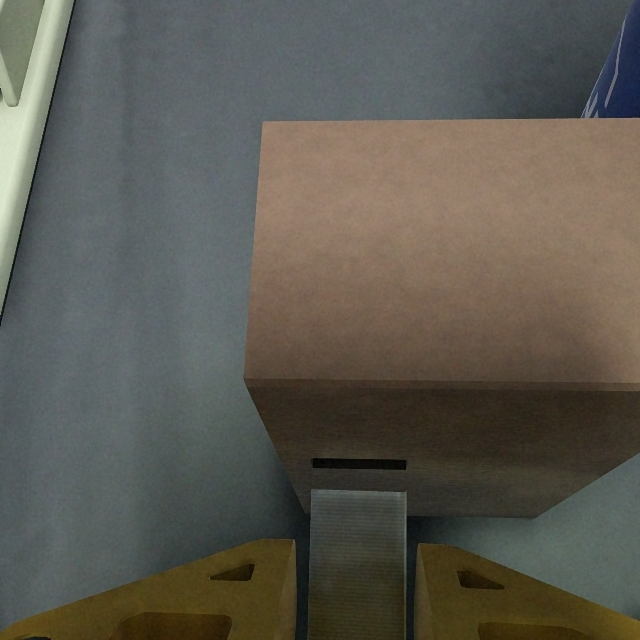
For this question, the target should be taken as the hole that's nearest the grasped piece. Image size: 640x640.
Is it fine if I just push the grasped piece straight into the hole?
No. Swing the grasped piece's rear end 12 degrees closer to the camera, pivoting on its leading end. Turn it 7 degrees clockwise, as seen from its rear end. Then guide it straight in.
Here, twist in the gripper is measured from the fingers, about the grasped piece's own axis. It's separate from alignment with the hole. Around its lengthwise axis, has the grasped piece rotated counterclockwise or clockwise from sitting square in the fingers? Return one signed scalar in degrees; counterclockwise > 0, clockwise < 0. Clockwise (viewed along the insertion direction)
7
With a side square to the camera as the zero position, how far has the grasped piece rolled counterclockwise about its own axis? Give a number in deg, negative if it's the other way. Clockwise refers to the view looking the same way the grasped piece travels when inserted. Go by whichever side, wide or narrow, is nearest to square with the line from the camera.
7
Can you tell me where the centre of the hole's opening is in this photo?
(359, 464)
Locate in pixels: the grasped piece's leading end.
(359, 490)
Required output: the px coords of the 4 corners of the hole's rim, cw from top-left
(309, 457), (409, 459), (406, 469), (312, 468)
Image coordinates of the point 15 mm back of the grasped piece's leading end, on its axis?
(357, 603)
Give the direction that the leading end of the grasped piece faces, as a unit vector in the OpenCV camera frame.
[0.03, -0.98, 0.20]
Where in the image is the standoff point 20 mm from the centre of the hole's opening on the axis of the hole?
(358, 617)
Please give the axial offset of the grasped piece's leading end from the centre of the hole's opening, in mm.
3.5 mm
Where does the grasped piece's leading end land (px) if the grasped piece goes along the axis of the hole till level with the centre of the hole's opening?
(359, 464)
